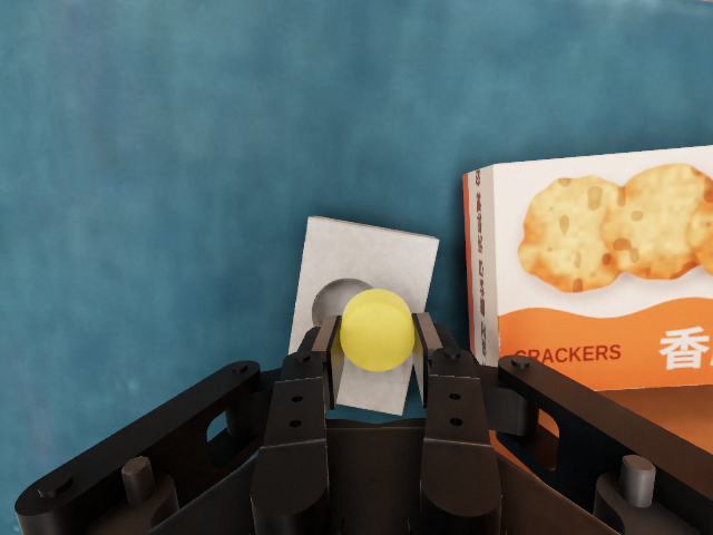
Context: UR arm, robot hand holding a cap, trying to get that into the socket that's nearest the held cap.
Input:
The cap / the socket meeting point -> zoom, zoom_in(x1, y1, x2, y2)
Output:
zoom_in(280, 200, 500, 420)
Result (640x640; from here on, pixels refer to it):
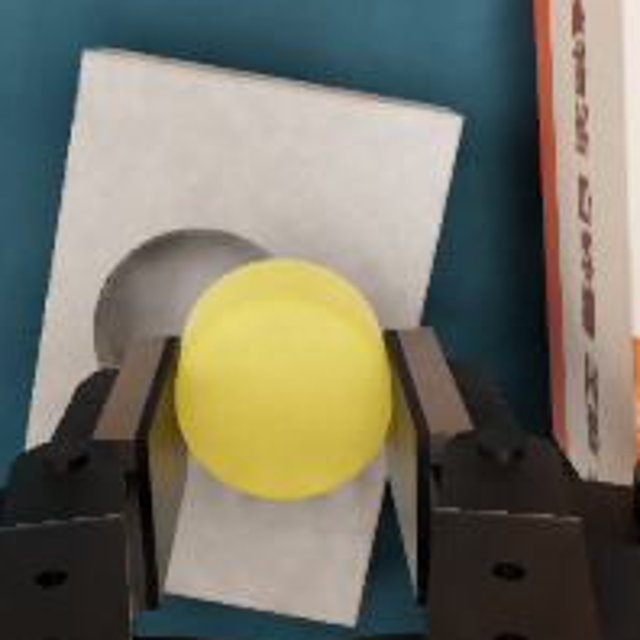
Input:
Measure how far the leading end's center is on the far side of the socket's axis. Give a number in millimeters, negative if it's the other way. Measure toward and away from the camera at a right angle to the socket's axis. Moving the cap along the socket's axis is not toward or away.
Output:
-1.7
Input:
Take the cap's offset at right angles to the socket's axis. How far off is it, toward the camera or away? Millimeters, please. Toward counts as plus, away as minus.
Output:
+1.7 mm
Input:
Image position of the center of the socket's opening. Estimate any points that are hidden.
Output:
(199, 334)
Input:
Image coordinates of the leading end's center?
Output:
(281, 355)
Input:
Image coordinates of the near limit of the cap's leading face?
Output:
(293, 259)
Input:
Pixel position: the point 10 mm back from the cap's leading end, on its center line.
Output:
(282, 381)
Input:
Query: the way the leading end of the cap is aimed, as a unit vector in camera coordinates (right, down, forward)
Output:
[0.04, -0.23, 0.97]
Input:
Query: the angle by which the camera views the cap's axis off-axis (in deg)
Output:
21.6
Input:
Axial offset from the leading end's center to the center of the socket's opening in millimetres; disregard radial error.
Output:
11.6 mm
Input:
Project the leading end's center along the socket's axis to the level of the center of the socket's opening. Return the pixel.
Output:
(281, 332)
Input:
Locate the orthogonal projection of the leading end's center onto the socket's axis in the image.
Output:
(194, 356)
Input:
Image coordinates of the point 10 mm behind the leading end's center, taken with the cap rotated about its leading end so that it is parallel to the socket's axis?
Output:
(282, 377)
